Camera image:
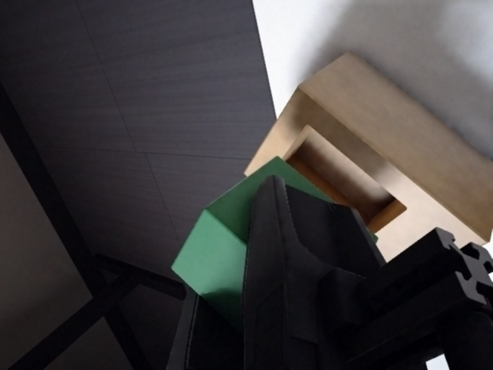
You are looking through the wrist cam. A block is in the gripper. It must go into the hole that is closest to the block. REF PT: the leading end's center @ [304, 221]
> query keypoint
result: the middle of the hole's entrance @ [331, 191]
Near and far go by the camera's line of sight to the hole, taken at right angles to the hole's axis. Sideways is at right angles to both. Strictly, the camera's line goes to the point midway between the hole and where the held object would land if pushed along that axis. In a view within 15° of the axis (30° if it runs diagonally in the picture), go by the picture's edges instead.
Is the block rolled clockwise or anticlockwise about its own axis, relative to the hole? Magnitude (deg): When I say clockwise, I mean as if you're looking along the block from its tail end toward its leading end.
anticlockwise, 3°

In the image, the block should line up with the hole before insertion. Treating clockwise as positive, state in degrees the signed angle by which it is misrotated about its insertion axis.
-3°

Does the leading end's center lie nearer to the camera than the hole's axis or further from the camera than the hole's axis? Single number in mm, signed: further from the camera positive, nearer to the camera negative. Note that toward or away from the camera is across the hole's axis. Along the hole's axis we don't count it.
-5

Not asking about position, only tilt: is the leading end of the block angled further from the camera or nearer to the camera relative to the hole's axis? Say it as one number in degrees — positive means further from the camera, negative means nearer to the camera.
9

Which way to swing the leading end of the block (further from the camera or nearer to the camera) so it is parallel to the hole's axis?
nearer

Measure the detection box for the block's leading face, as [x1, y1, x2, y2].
[241, 154, 379, 283]

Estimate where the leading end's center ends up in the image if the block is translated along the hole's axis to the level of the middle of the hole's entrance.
[336, 182]

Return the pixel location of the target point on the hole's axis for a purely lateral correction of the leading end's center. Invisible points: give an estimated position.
[299, 230]
